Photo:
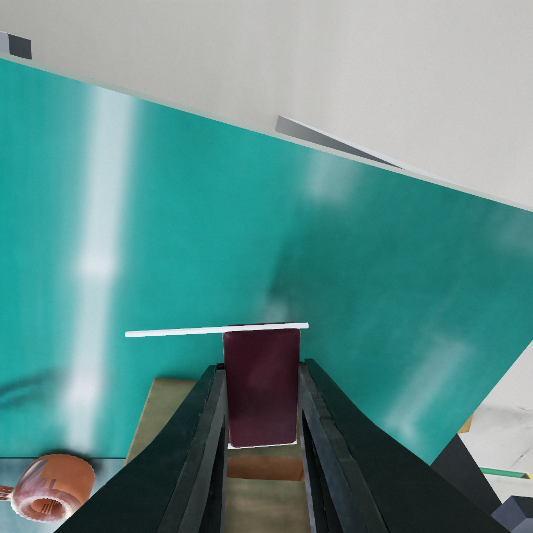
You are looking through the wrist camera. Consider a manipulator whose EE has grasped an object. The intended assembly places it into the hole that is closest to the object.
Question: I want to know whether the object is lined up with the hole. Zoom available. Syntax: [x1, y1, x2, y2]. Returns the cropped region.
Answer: [80, 233, 380, 533]
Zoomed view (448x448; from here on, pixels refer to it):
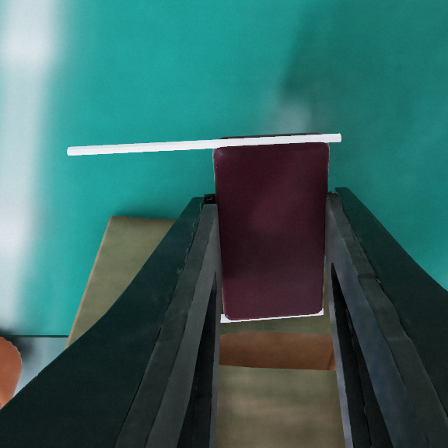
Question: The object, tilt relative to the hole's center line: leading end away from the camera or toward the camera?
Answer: Toward
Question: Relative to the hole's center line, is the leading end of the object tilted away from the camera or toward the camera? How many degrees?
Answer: Toward, 8 degrees
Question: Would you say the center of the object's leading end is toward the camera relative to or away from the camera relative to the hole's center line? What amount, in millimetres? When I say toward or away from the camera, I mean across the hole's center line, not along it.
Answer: Toward, 2.0 mm
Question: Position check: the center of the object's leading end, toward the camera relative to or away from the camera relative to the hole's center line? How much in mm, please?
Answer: Toward, 2.0 mm
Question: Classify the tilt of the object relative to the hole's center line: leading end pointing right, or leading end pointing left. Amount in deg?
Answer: Right, 10 degrees
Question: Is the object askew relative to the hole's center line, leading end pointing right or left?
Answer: Right
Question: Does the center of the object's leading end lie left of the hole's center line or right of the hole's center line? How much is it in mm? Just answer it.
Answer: Left, 6.1 mm
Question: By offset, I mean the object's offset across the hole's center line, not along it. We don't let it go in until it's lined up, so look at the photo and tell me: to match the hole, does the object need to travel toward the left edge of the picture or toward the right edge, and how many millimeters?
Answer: Toward the right edge, 6.1 mm
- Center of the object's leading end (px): (220, 320)
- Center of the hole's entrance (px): (243, 348)
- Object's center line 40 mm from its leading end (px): (209, 157)
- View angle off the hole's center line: 31 degrees
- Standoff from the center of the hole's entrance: 11.7 mm
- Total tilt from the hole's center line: 13 degrees
